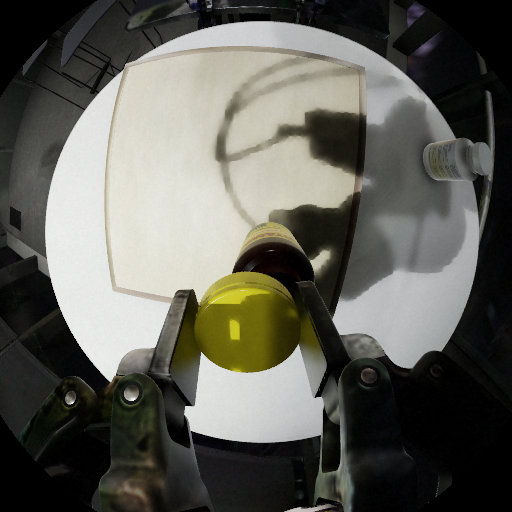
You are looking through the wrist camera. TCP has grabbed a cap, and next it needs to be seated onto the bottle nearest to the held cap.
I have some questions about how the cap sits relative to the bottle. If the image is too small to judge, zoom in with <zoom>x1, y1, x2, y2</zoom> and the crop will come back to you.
<zoom>130, 200, 340, 410</zoom>
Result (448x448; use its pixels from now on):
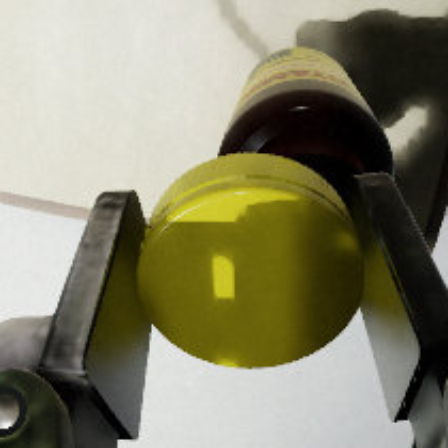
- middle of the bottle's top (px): (309, 216)
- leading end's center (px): (250, 248)
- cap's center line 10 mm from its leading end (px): (251, 279)
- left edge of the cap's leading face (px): (148, 248)
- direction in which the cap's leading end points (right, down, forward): [-0.06, -0.27, 0.96]
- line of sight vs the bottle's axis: 30°
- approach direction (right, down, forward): [0.04, -0.29, 0.96]
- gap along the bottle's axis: 19.5 mm
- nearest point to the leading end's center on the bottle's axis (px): (313, 264)
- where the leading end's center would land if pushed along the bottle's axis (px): (256, 202)
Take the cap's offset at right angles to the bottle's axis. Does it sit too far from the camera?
No.
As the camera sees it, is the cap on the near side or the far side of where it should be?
the near side
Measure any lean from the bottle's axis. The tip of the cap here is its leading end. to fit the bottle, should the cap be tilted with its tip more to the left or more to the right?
right
